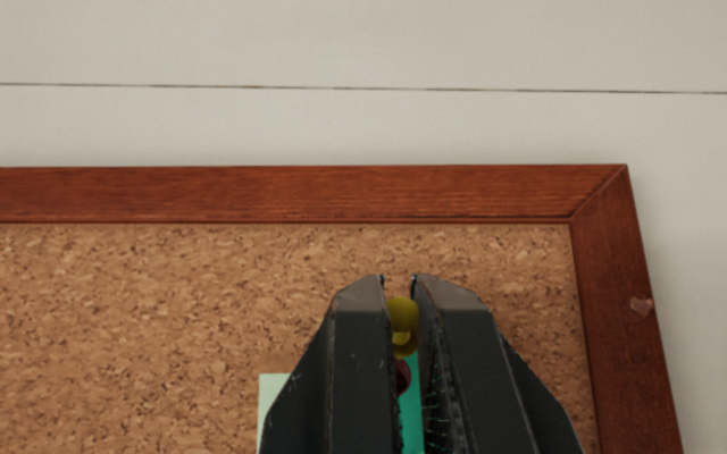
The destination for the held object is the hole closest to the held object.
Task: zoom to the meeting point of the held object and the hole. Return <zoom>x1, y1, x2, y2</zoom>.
<zoom>340, 290, 470, 420</zoom>
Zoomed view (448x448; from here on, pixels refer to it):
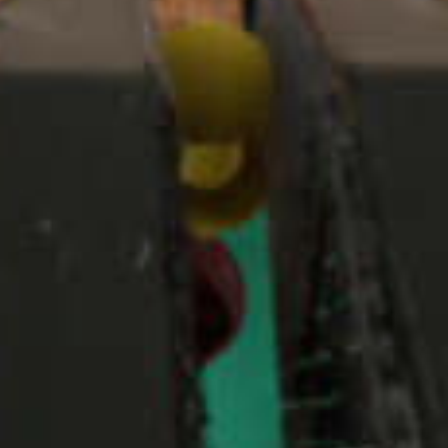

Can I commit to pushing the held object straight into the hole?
No. Swing the held object's upper end 9.7 degrees toward the bottom of the picture, pivoting on its lower end. Move the held object 2.1 mm to the left and 2.5 mm toward the bottom of the picture. Then slide it straight in.

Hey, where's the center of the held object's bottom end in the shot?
(203, 240)

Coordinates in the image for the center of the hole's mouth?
(171, 296)

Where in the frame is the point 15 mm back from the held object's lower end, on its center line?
(206, 143)

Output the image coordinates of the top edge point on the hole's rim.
(170, 227)

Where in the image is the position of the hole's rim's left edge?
(104, 296)

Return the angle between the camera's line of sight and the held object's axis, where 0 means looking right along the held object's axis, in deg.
20.3

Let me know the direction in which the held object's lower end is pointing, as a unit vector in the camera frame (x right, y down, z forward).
[0.04, 0.56, 0.83]

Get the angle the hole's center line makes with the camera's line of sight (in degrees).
9.0

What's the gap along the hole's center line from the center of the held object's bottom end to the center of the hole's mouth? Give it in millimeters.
Can't tell exactly from nearly end-on: about 0 to 8 mm. A look from the side would help.

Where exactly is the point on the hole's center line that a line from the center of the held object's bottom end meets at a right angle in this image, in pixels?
(170, 282)

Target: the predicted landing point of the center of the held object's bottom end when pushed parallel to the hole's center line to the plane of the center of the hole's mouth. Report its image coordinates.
(202, 255)

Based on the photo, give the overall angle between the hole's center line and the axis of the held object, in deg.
9.7
